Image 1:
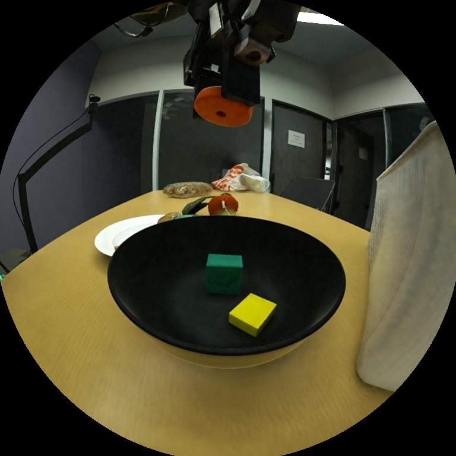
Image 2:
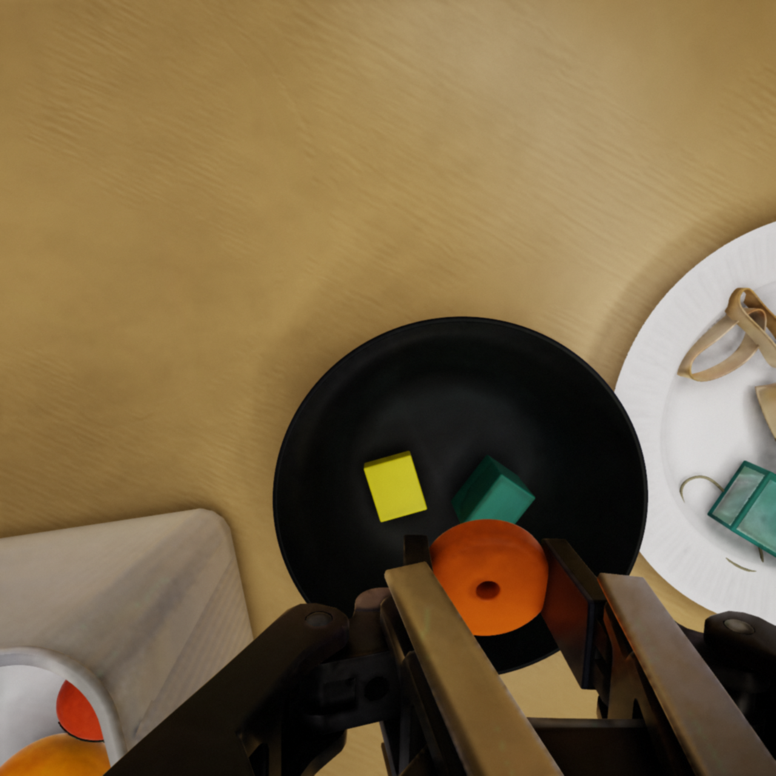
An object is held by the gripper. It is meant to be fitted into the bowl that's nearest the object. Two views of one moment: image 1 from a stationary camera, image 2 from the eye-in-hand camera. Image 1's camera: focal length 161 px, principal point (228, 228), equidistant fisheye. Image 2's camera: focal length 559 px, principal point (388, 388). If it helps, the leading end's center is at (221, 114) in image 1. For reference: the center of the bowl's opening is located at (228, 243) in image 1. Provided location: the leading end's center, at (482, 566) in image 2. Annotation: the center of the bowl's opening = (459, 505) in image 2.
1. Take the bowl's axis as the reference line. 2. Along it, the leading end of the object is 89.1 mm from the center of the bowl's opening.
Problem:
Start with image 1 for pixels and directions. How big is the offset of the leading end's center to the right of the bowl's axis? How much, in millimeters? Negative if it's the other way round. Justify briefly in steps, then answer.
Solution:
Leading end at (221, 114), bowl at (228, 243)
Gap along the axis ≈ 89.1 mm
Pushed straight in, it lands at (216, 248)
Its miss has a component of 12.0 px to the left
Scale that way ≈ 1.39 px/mm
Offset = 12.0 / 1.39 = 8.6 mm
Answer: -8.6

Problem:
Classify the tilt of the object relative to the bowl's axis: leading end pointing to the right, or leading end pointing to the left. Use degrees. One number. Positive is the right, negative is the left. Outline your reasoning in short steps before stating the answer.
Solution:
Leading end at (221, 114)
10 mm back along its center line: (225, 102)
If it were straight, that would be at (221, 100)
The difference has a component of 3.6 px to the right
At about 1.58 px/mm, that's 3.6 / 1.58 = 2.3 mm
Its tail end leans asin(2.3 / 10) = 13° that way, so its leading end points to the left
Answer: -13

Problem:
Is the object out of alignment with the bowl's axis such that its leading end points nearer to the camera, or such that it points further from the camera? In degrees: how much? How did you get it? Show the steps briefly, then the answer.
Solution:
Leading end at (221, 114)
10 mm back along its center line: (225, 102)
If it were straight, that would be at (221, 100)
The difference has a component of 1.0 px further from the camera
At about 0.63 px/mm, that's 1.0 / 0.63 = 1.6 mm
Its tail end leans asin(1.6 / 10) = 9° that way, so its leading end points nearer to the camera
Answer: nearer, 9 deg

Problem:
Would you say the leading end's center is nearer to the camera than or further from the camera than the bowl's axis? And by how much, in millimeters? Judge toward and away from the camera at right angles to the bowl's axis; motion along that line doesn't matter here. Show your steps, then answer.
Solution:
Image 1: leading end at (221, 114), bowl at (228, 243)
Image 2: leading end at (482, 566), bowl at (459, 505)
Let g be the gap along the axis, d the offset away from image 1's camera, and s the offset to the right in image 1
s ≈ -8.6 mm
In image 1 it looks 77.5 mm out along the axis: 0.91 g + 0.41 d + 0.02 s = 77.5
In image 2 it looks 1.1 mm across the axis (right is positive): 0.62 d - 0.78 s = 1.1
Solving: g = 89.4 mm, d = -9.0 mm
Answer: nearer, 9.0 mm
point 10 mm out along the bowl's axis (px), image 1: (228, 230)
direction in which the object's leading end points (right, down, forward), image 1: [-0.27, 0.95, 0.15]
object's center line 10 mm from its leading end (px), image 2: (488, 591)
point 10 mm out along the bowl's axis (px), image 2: (461, 513)
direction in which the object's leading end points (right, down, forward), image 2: [0.01, -0.40, 0.92]
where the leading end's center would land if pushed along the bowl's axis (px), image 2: (453, 479)
